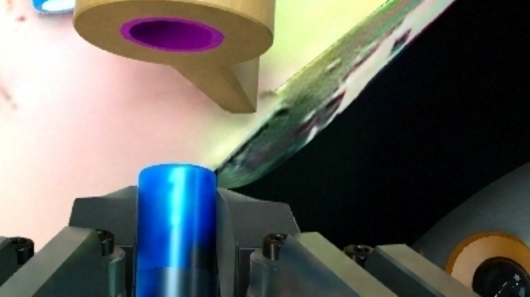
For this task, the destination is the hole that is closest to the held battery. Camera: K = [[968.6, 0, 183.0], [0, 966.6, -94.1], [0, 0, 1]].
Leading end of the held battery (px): (177, 172)
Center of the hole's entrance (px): (172, 36)
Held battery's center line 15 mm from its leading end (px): (175, 240)
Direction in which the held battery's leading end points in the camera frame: [0.02, -0.87, 0.50]
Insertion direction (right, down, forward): [0.09, -0.89, 0.45]
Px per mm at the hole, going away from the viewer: 1.3
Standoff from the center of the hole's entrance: 3.23 cm
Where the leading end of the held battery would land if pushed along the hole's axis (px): (189, 38)
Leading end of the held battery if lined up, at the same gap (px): (159, 170)
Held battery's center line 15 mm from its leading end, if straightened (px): (171, 240)
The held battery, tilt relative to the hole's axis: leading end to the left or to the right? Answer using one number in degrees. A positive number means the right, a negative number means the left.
-4
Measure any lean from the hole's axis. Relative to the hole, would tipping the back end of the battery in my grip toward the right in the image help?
No
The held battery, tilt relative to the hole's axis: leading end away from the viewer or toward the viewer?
Away
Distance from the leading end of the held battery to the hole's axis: 0.42 cm
